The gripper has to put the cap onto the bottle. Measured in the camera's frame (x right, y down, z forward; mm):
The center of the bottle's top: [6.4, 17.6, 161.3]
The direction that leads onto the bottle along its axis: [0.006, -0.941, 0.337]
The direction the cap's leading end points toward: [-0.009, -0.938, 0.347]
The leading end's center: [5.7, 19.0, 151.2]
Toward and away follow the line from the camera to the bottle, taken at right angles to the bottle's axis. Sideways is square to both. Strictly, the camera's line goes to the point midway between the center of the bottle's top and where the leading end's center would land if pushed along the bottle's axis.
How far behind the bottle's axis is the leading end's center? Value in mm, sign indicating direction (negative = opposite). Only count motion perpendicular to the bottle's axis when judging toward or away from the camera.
-9.1
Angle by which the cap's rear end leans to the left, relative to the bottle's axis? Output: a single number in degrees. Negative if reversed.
-1
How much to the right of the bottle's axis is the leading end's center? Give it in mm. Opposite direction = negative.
-0.3
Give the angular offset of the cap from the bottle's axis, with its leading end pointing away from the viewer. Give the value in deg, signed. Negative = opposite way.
1
